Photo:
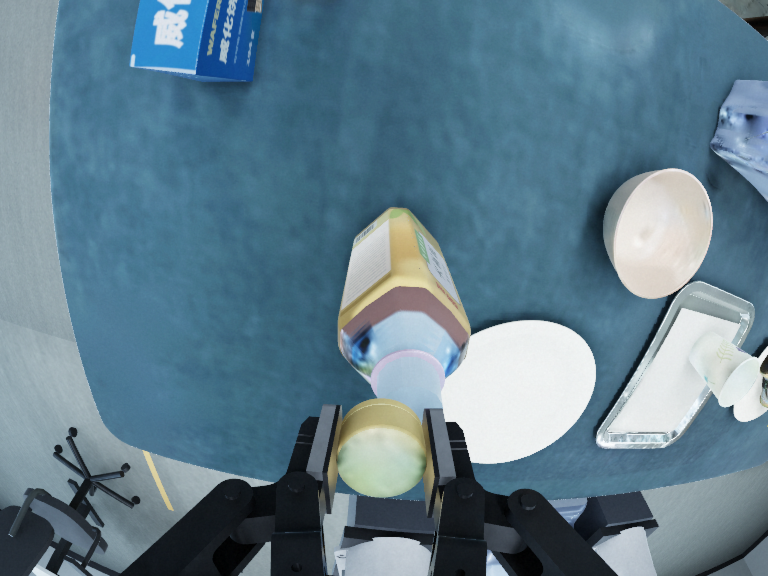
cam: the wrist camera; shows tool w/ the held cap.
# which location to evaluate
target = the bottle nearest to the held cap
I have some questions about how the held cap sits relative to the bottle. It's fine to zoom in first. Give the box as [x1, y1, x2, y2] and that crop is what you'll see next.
[280, 350, 480, 550]
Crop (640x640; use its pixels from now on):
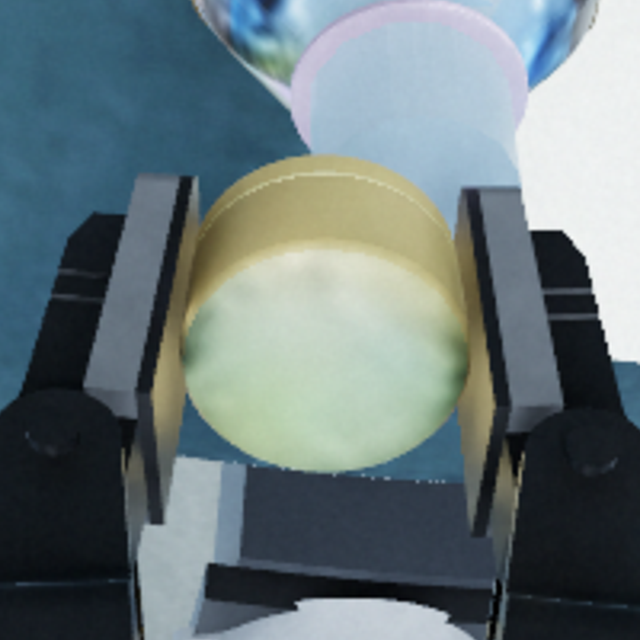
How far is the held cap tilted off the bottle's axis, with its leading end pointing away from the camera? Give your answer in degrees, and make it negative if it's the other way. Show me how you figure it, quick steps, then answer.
If it were straight, the held cap would be seen about 47° from end-on
It's seen about 32° from end-on
Its back end leans 47 - 32 = 15° nearer to the camera, so its leading end points further from the camera
Answer: 15
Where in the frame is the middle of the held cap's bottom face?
[324, 269]
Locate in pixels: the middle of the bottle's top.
[417, 195]
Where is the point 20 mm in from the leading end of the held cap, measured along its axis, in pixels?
[323, 363]
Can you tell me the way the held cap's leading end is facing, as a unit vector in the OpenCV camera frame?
[0.00, -0.17, 0.99]
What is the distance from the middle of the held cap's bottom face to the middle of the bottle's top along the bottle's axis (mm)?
13.2 mm
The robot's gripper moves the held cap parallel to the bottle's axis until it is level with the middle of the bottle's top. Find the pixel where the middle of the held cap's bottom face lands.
[325, 195]
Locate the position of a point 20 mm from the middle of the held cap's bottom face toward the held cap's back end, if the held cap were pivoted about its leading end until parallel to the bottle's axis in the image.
[322, 397]
